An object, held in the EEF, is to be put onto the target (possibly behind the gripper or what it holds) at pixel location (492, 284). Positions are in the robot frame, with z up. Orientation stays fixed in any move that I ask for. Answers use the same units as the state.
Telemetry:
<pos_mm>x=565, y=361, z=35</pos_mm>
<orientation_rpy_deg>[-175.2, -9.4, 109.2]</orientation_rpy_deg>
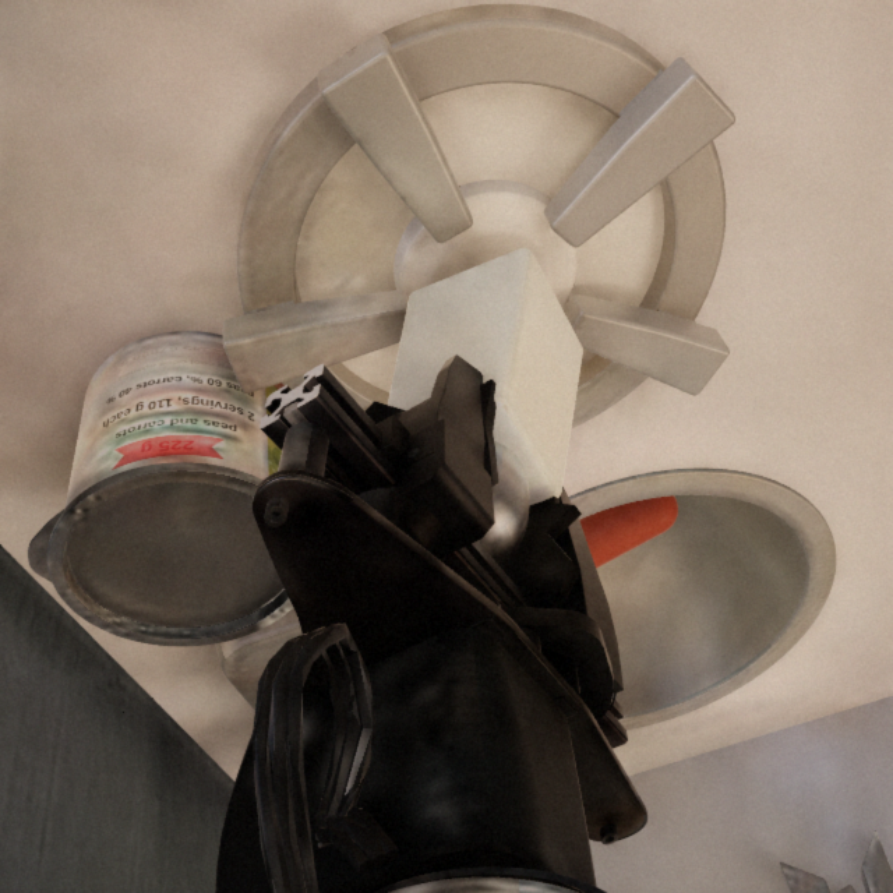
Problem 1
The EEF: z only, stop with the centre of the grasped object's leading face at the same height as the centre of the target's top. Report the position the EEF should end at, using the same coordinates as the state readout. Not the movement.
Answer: x=565, y=361, z=16
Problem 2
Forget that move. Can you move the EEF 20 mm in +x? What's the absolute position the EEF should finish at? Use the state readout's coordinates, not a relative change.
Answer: x=585, y=361, z=35
